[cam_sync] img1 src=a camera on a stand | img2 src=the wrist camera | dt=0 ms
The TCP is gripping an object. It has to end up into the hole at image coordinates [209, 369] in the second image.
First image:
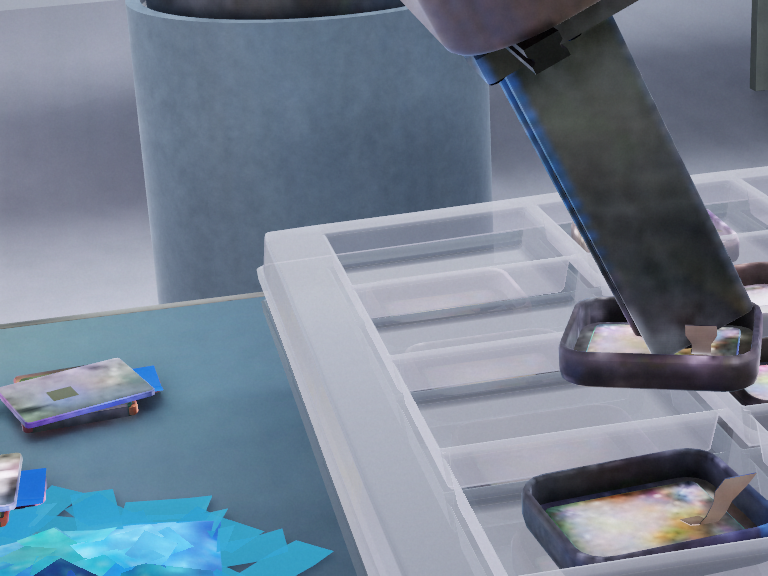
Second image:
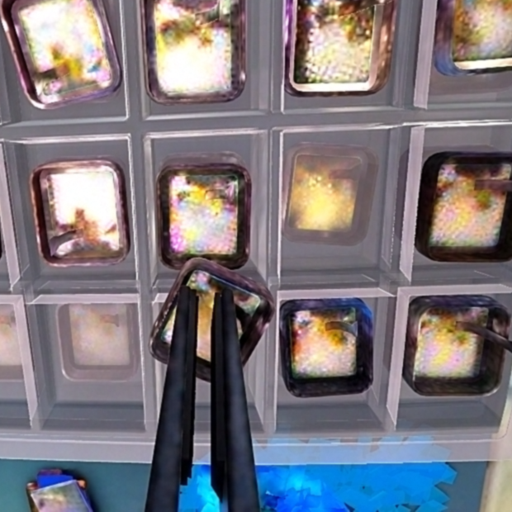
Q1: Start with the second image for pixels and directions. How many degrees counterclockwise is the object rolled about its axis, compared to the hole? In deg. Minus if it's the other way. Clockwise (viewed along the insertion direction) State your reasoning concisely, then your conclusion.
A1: Across its leading end, its midline runs from [167, 296] to [251, 333]
Matched to the hole, that would run from [163, 314] to [256, 315]
So it's rolled about 26° clockwise
So: -26
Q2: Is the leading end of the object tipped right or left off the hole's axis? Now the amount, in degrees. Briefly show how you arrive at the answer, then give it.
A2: Leading end at [209, 315]
10 mm back along its center line: [210, 330]
If it were straight, that would be at [210, 330]
The difference has a component of 0.6 px left
At about 2.57 px/mm, that's 0.6 / 2.57 = 0.2 mm
Its back end leans asin(0.2 / 10) = 1° that way, so its leading end points right
So: 1° right
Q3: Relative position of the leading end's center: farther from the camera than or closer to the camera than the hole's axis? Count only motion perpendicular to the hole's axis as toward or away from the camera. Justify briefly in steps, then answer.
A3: The second image: leading end at [209, 315], hole at [209, 369]
The first image: leading end at [662, 360], hole at [551, 384]
Let g be the gap along the axis, d the offset away from the second image's camera, and s the offset to the right in the second image
s ≈ 1.6 mm
In the second image it looks -19.6 mm out along the axis: 0.65 g + 0.76 d - 0.01 s = -19.6
In the first image it looks 5.4 mm out along the axis: 0.91 g - 0.14 d - 0.39 s = 5.4
Solving: g = 2.3 mm, d = -27.8 mm
So: Closer
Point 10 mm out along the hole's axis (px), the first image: [550, 345]
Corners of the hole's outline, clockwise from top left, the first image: [394, 362], [646, 329], [722, 407], [439, 447]
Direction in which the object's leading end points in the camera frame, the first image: [0.07, 0.94, 0.33]
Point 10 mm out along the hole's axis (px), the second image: [210, 387]
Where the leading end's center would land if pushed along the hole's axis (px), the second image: [209, 311]
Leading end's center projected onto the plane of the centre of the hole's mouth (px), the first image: [662, 369]
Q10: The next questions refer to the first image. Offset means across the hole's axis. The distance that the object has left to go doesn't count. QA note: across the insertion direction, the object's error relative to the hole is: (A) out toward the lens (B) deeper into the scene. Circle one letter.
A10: B
